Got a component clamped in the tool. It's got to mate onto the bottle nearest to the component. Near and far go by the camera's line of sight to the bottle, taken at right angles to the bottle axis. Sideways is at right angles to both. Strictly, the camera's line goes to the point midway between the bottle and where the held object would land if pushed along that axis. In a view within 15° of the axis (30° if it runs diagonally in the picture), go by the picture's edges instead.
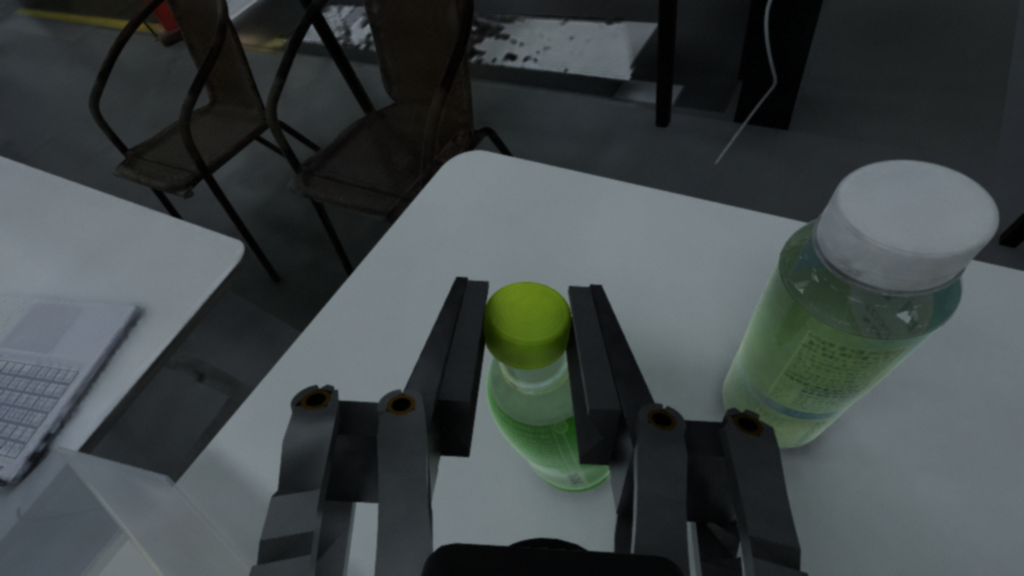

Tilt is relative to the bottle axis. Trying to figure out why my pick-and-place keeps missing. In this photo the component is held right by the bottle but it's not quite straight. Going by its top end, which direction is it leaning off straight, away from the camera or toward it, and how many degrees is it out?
Away from the camera, 5.7°
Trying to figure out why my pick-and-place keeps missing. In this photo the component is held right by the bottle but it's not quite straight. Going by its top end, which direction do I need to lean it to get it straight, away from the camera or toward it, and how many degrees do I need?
Toward the camera, 5.7°
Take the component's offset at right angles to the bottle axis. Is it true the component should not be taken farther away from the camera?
No
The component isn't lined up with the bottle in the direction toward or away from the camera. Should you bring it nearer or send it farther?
Farther
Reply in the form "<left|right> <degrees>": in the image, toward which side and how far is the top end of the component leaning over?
right 17.7
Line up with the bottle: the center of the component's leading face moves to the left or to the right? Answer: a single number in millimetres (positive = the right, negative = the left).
-0.3
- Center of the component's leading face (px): (526, 334)
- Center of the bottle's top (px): (528, 341)
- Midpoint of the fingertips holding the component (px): (527, 306)
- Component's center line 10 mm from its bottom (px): (527, 315)
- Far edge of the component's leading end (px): (511, 304)
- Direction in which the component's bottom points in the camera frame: [-0.03, 0.71, 0.70]
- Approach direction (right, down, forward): [0.23, 0.54, 0.81]
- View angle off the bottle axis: 29.1 degrees
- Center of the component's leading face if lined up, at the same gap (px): (520, 323)
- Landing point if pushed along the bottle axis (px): (533, 351)
